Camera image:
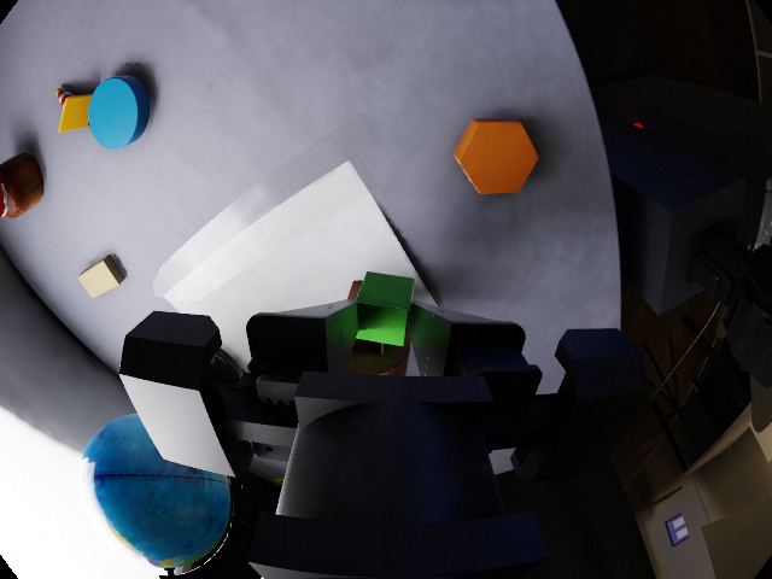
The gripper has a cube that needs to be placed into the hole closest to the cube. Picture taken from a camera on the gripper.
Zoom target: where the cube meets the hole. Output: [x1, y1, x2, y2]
[310, 210, 500, 400]
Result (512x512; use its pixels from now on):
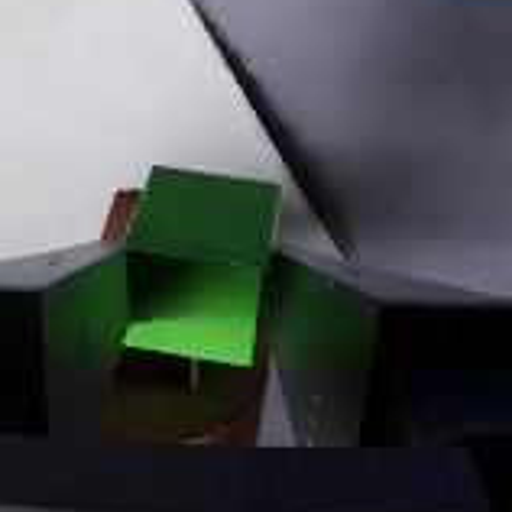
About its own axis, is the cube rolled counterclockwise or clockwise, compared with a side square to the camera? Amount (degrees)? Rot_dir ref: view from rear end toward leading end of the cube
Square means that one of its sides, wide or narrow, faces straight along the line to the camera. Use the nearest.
8° clockwise
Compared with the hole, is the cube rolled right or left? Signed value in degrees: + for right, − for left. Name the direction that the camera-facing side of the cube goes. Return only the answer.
-11
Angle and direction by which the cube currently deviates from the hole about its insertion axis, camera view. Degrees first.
11° clockwise
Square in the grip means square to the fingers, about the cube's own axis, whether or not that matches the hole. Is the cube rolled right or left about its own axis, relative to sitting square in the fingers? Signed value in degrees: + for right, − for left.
-10
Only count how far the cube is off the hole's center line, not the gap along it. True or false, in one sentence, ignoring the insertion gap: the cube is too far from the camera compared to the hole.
False, it is not too far from the camera.
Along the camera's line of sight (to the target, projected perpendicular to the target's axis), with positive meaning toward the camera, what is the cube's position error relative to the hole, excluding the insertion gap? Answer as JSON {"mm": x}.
{"mm": 4.2}
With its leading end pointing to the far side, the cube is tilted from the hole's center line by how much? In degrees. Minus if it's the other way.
2
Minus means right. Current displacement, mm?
-14.6 mm
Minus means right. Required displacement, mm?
14.6 mm
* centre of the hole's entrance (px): (130, 336)
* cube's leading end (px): (198, 311)
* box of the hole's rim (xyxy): [59, 291, 196, 386]
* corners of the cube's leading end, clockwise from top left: (150, 260), (269, 278), (252, 368), (121, 346)
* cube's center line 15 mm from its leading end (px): (202, 258)
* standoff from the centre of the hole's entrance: 12.4 mm
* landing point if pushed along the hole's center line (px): (196, 352)
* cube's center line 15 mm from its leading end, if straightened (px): (201, 256)
